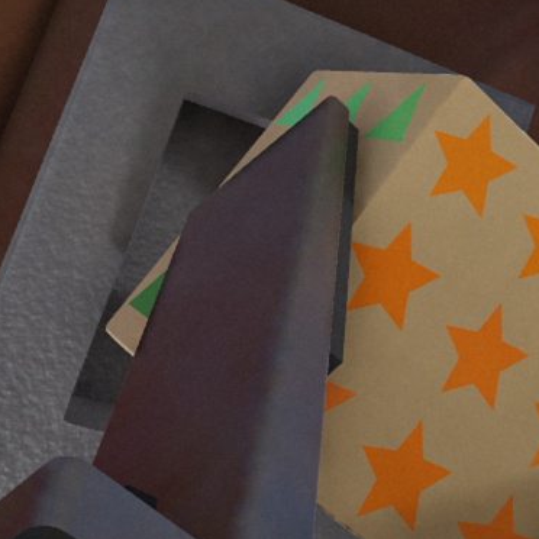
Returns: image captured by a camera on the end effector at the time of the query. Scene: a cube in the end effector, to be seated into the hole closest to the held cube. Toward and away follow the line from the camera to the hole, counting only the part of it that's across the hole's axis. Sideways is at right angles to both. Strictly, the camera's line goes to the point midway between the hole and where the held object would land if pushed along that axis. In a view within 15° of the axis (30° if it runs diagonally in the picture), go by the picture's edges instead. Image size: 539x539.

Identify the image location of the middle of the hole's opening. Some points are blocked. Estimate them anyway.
(277, 295)
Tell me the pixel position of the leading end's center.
(327, 288)
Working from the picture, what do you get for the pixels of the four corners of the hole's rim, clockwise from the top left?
(187, 89), (457, 189), (362, 488), (60, 422)
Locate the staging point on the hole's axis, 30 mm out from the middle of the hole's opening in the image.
(342, 327)
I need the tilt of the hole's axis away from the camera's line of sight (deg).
23°
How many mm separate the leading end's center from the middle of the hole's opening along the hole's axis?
13.5 mm
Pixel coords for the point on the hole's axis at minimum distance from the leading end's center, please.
(304, 308)
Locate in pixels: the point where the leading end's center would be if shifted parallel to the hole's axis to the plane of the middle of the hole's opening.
(299, 276)
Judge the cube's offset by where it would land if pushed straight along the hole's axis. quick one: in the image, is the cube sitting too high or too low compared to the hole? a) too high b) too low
a
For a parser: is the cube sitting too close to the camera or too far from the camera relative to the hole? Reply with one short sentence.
It is too far from the camera.
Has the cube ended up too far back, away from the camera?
Yes
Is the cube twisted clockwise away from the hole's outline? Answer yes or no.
Yes
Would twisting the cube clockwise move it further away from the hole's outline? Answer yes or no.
Yes
